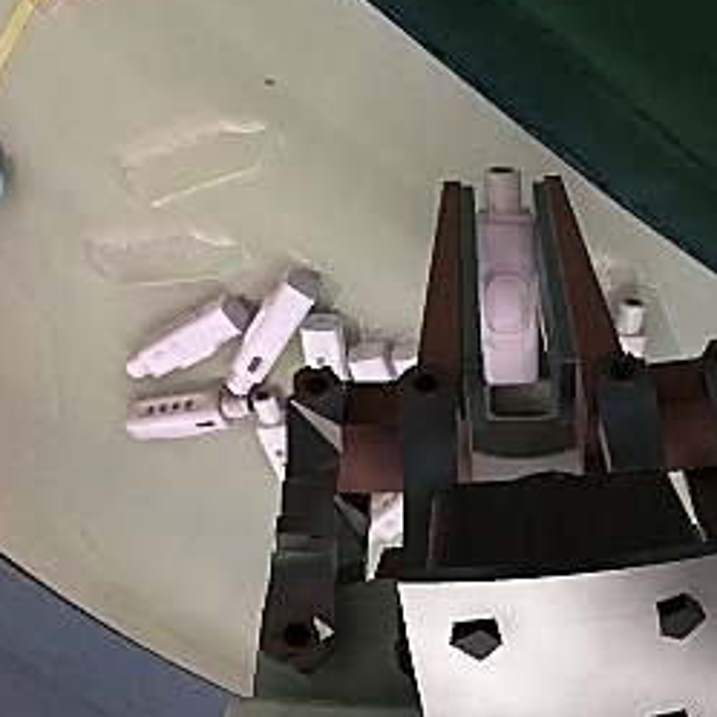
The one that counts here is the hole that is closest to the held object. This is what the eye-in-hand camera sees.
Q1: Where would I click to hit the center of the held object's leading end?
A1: (511, 373)
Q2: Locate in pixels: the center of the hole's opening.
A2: (521, 399)
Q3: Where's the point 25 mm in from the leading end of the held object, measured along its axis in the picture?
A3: (507, 290)
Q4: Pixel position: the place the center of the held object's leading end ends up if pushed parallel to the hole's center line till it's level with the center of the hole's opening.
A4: (512, 387)
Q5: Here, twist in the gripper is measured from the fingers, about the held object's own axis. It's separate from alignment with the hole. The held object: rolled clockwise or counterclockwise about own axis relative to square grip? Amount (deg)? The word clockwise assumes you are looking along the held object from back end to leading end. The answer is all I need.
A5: 2.7° clockwise
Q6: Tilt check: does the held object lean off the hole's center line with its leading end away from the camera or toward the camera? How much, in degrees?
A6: 2.3° toward
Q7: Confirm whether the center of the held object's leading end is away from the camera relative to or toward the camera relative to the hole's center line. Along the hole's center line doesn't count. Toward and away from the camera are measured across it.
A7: away
